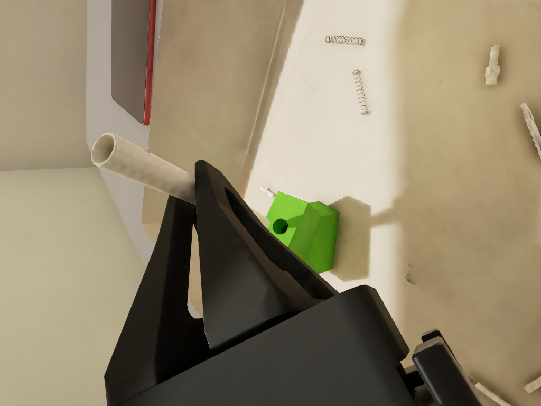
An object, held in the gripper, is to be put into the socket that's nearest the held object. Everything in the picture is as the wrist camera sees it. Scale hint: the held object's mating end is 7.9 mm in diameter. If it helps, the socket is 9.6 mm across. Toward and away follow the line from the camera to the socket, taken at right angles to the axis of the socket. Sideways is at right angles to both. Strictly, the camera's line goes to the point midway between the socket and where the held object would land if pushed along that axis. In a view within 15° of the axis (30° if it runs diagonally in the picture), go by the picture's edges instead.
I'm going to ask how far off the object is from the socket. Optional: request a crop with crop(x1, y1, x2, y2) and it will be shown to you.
crop(240, 170, 340, 270)
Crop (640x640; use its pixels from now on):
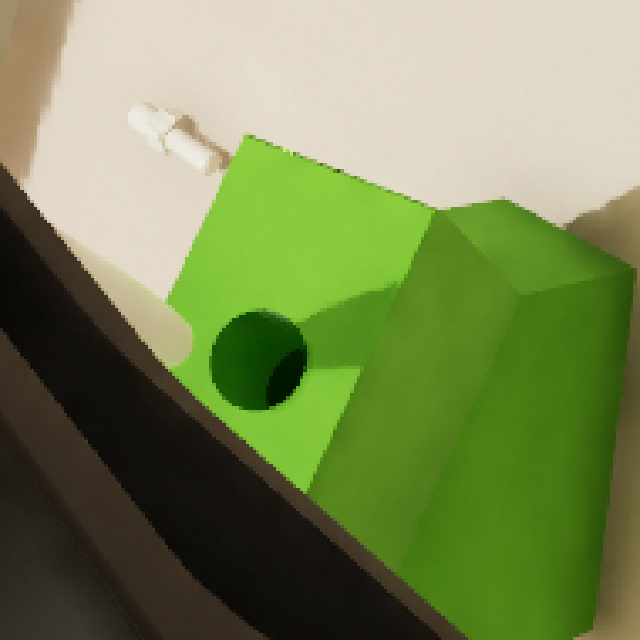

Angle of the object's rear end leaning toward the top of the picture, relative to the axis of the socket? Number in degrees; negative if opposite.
-2

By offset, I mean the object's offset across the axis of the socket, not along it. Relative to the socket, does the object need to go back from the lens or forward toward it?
Forward toward the lens, 3.9 mm.

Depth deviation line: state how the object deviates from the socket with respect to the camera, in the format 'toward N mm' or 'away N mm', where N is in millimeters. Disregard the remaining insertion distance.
away 3.9 mm
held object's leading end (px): (172, 343)
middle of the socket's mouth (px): (257, 360)
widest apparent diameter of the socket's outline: 104 px
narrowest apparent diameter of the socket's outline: 95 px
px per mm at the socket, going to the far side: 9.9
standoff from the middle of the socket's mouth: 9.8 mm
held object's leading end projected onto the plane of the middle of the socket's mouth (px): (211, 365)
